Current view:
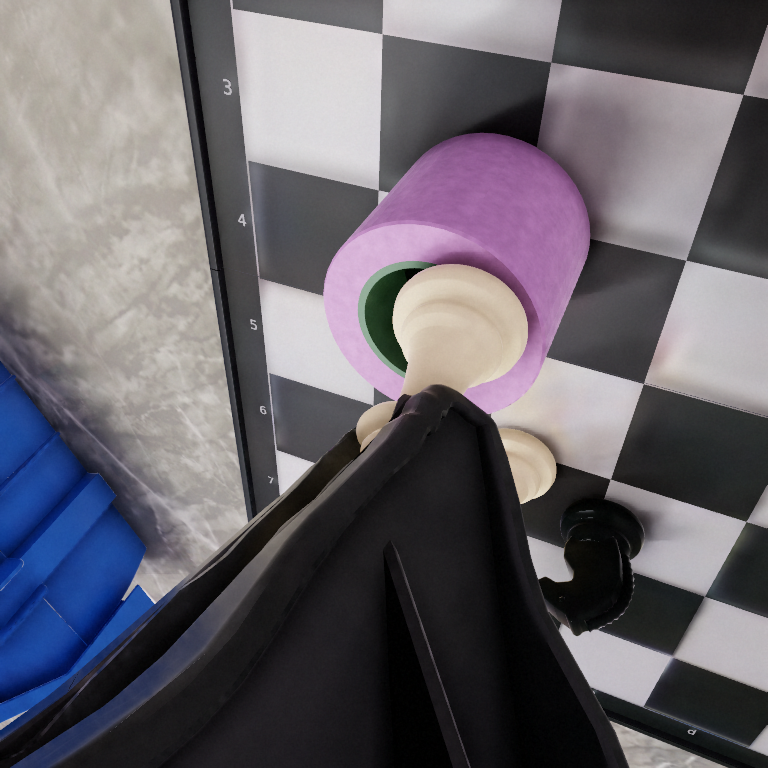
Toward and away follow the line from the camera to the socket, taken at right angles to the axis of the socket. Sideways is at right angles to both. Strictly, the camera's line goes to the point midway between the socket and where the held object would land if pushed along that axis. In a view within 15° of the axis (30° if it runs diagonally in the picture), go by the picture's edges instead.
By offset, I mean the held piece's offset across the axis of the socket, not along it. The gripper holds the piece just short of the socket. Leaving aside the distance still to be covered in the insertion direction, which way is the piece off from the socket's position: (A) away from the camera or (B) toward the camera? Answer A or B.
B
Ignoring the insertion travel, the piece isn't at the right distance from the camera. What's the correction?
Move it farther from the camera.
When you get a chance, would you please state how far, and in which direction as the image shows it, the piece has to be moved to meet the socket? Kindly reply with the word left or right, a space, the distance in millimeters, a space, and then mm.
left 4.6 mm
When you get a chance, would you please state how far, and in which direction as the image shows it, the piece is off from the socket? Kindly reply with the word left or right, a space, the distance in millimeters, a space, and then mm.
right 4.6 mm
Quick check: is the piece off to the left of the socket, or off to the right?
It's off to the right.
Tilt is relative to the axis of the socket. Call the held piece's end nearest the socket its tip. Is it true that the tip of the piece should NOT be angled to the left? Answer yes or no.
yes
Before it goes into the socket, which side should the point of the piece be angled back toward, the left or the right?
It should be angled back toward the right.
